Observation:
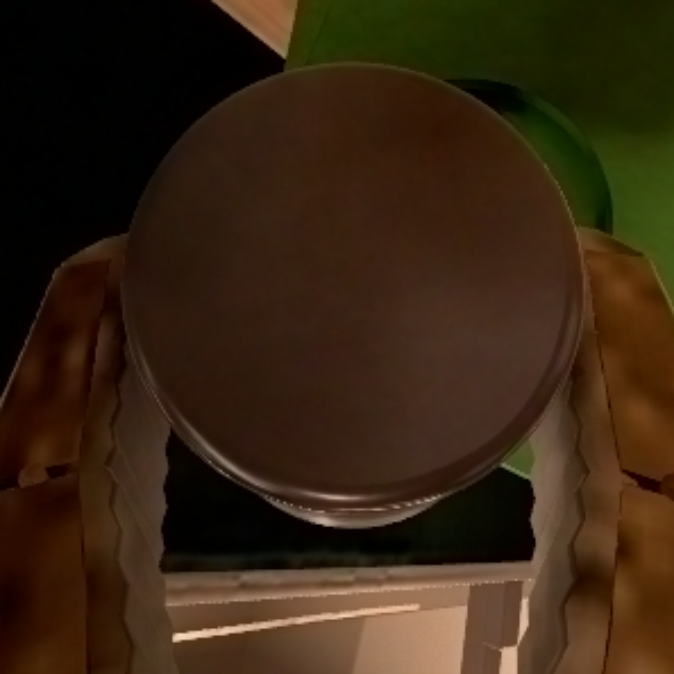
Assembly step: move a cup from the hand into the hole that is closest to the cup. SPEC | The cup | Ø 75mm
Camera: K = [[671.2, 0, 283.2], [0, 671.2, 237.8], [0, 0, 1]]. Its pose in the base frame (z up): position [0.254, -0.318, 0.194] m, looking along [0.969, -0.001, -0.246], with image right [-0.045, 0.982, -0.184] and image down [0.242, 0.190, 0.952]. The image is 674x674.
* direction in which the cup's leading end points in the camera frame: [0.09, 0.28, 0.95]
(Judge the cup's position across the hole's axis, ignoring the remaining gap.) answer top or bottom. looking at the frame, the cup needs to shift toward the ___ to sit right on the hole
top
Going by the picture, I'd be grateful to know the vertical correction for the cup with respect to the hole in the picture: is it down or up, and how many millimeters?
Up, 37.2 mm
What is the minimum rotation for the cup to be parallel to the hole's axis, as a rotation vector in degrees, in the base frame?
[-2, 14, 8]
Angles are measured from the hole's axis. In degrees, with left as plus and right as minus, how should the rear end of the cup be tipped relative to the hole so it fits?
+10°
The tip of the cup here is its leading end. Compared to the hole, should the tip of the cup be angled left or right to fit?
Right.
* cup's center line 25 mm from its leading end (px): [346, 353]
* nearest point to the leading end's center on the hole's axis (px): [453, 214]
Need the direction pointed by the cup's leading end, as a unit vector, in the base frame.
[0.99, 0.14, 0.02]
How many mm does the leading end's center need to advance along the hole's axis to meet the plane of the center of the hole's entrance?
Unclear when looking along the axis: about 7 to 27 mm. A side view would settle it.
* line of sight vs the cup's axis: 6 deg
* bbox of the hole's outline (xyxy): [315, 78, 612, 363]
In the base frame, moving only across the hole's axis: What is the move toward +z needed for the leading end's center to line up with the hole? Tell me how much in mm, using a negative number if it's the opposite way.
-39.3
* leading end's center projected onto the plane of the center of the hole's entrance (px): [356, 359]
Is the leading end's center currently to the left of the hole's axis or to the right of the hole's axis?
left
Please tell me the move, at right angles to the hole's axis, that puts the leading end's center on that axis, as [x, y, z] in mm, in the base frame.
[-15.0, 17.9, -39.3]
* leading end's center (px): [346, 365]
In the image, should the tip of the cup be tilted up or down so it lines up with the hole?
up
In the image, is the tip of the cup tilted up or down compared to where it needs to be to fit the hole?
down
